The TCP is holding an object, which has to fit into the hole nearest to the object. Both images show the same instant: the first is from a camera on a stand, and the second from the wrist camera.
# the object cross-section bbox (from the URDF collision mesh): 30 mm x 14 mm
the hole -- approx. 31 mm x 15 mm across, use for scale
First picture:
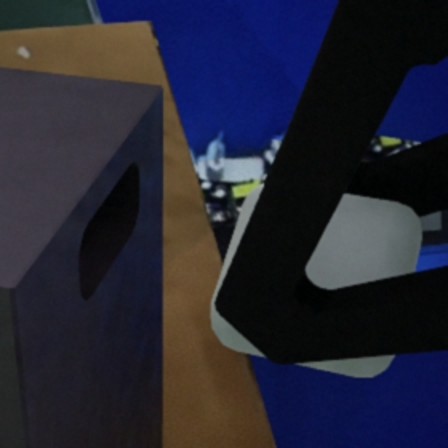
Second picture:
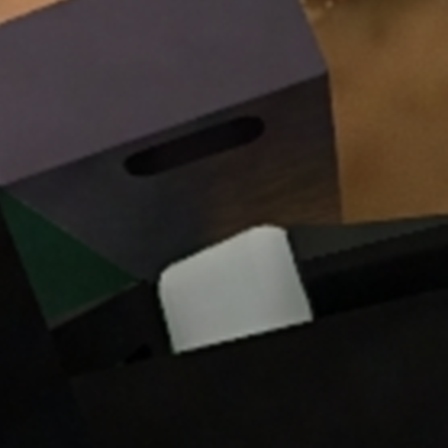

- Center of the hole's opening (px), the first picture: (111, 229)
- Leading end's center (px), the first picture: (227, 260)
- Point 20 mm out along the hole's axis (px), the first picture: (220, 247)
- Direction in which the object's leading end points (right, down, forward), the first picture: [-0.92, -0.20, 0.34]
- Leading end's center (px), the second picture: (220, 246)
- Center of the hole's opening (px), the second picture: (194, 147)
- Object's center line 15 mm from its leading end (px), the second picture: (243, 321)
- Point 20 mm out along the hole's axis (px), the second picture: (220, 236)
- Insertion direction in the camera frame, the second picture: [-0.23, -0.85, 0.47]
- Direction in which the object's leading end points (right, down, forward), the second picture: [-0.24, -0.86, 0.45]
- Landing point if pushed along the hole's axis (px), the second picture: (192, 151)
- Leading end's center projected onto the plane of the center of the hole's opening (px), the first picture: (109, 239)
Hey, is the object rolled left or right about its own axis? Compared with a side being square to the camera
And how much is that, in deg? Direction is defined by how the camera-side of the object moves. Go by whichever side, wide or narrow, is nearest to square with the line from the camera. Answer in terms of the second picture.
Left, 30°
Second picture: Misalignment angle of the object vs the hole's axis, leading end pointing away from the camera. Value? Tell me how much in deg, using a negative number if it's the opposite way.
-1
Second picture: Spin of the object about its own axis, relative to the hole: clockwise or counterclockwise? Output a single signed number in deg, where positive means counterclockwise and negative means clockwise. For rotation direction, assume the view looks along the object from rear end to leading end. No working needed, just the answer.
25
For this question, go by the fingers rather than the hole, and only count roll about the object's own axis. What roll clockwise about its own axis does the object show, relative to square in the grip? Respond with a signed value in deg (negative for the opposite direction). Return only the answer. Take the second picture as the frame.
-23
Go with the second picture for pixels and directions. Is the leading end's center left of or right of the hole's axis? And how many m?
Left, 0.001 m
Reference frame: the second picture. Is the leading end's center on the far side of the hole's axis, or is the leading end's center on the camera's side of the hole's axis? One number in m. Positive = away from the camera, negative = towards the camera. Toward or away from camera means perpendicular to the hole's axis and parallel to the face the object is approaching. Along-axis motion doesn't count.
0.002
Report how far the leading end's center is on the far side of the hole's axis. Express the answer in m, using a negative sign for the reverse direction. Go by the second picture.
0.002
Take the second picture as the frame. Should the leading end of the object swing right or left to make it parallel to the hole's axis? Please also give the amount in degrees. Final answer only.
0°
